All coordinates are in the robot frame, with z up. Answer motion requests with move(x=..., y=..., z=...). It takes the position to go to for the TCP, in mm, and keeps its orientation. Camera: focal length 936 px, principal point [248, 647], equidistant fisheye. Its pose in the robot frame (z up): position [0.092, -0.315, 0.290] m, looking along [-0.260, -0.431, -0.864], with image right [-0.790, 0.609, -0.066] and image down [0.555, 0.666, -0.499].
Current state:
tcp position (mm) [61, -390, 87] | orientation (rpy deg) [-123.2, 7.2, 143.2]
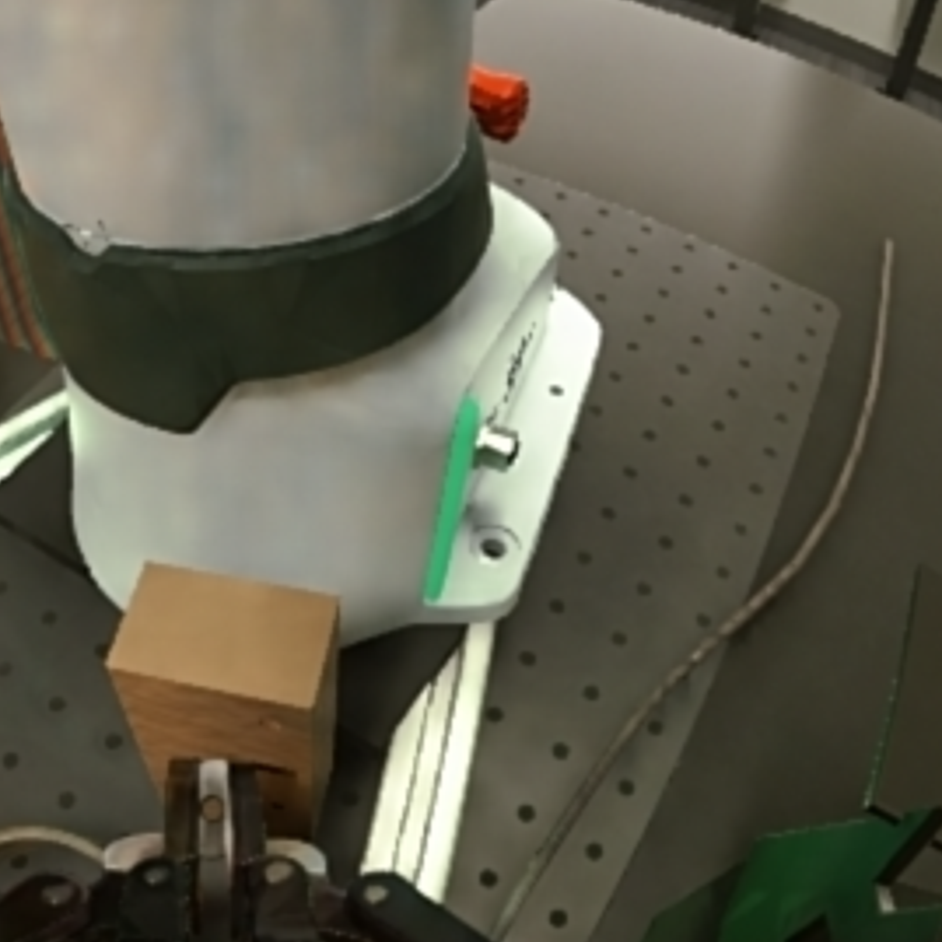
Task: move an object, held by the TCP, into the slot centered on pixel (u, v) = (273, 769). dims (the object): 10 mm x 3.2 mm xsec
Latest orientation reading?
[-123.2, 7.2, 143.2]
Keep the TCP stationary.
move(x=61, y=-390, z=87)
